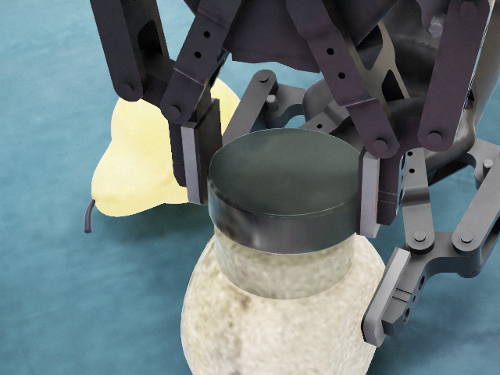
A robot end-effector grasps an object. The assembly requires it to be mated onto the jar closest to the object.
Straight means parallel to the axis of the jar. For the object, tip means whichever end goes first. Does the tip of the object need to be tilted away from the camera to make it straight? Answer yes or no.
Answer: yes
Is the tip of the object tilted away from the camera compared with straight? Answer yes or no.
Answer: no
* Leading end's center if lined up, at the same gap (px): (284, 209)
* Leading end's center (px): (287, 207)
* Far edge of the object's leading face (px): (286, 163)
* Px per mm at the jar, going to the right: 2.6
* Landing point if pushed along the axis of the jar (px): (287, 216)
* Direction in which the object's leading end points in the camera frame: [0.01, 0.82, 0.57]
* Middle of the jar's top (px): (284, 218)
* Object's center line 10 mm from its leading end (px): (287, 185)
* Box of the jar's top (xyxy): [214, 174, 356, 268]
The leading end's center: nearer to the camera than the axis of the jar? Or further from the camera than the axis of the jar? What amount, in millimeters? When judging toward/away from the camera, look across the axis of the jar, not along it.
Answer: 1 mm further
